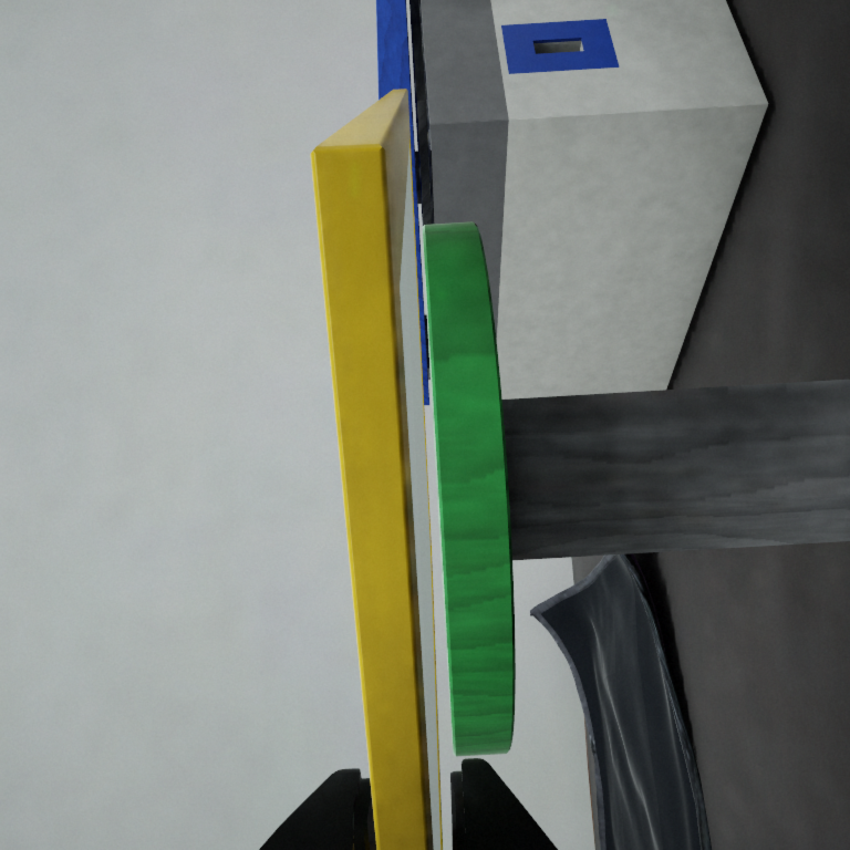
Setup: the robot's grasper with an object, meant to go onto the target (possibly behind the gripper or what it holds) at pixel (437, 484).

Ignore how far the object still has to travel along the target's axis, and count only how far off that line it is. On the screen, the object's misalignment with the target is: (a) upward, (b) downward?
(b) downward

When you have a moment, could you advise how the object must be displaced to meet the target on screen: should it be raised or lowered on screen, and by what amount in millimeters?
Raised, 1 mm
